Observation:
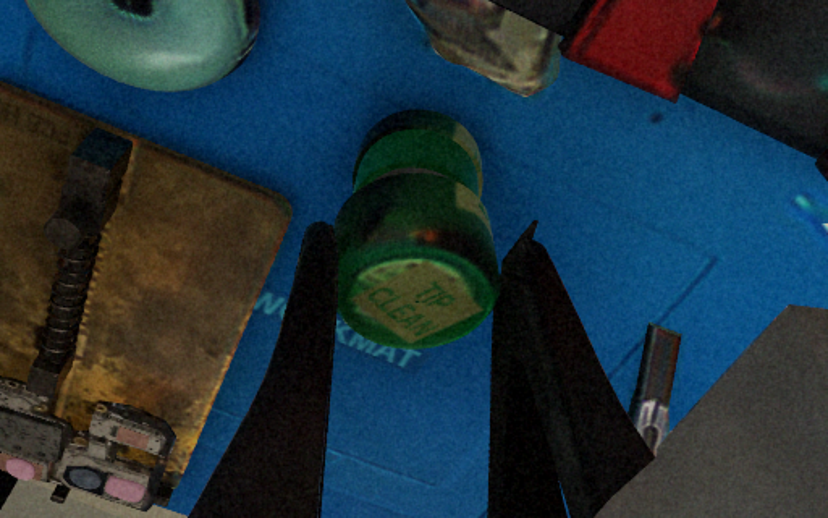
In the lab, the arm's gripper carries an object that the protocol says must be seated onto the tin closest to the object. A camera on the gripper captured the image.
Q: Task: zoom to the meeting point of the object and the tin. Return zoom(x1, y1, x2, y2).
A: zoom(240, 60, 530, 350)
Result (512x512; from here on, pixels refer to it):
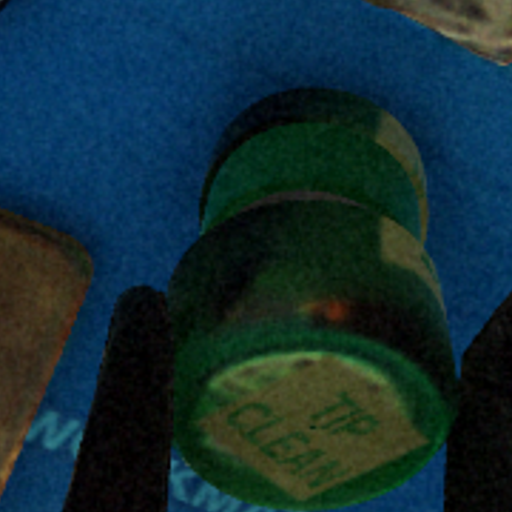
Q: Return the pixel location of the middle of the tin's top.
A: [307, 281]
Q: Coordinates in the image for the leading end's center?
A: [303, 309]
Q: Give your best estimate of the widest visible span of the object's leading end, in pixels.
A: 276
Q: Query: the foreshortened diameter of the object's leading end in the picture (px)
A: 203
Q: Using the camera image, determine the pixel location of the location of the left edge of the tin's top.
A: [192, 269]
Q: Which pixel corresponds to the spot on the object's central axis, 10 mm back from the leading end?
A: [308, 375]
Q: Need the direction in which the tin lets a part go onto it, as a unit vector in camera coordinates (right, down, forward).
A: [0.05, -0.59, 0.81]
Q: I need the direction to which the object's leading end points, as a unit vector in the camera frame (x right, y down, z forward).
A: [-0.05, -0.70, 0.71]
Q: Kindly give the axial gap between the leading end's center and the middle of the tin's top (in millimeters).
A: 8.8
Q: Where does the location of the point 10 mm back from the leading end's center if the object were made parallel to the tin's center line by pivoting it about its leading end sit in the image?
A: [298, 364]
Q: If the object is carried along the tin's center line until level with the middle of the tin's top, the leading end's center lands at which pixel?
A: [307, 265]
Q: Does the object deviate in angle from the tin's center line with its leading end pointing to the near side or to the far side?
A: near side
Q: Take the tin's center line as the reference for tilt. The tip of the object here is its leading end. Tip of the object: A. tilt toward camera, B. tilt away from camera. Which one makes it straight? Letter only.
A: B
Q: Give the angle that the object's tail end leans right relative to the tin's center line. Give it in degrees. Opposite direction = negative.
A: +7
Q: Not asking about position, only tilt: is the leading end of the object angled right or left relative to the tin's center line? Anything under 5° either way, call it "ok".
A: left
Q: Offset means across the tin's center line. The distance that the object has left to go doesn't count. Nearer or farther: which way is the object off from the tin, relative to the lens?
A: Nearer
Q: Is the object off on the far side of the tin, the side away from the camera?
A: No
